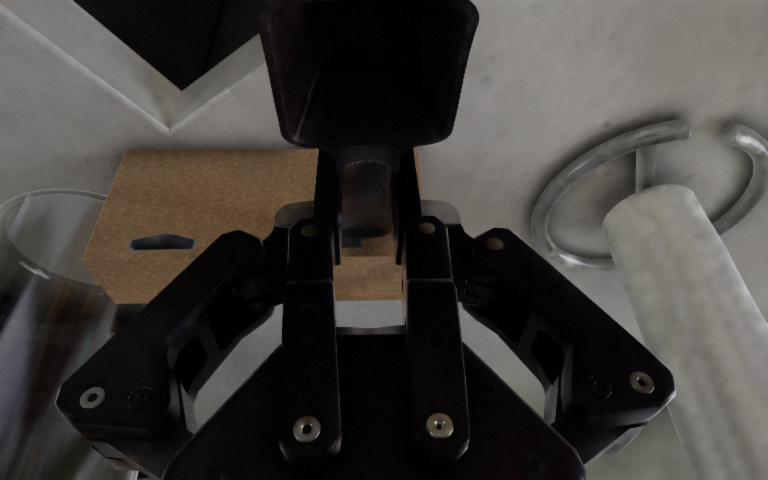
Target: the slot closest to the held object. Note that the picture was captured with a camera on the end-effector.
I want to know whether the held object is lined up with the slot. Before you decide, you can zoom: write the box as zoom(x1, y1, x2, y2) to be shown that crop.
zoom(260, 0, 540, 280)
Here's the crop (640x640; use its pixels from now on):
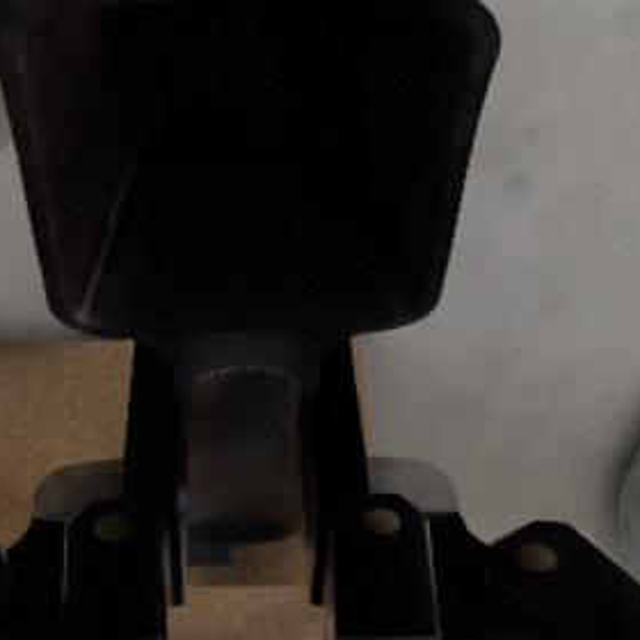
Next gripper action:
Tilt the held object's rear end 19 deg away from the camera, pivoting on its leading end. Move the held object 15.1 mm left. Then guide it straight in.
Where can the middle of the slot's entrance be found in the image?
(162, 549)
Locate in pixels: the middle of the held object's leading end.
(236, 540)
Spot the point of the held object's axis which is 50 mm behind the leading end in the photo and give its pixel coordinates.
(234, 441)
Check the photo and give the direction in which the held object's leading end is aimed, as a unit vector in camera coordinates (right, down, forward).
[-0.03, 0.31, 0.95]
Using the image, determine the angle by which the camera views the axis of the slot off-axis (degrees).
37 deg
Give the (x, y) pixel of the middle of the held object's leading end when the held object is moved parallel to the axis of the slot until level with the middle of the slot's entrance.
(236, 546)
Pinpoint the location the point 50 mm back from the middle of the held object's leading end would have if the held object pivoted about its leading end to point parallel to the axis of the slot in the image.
(233, 359)
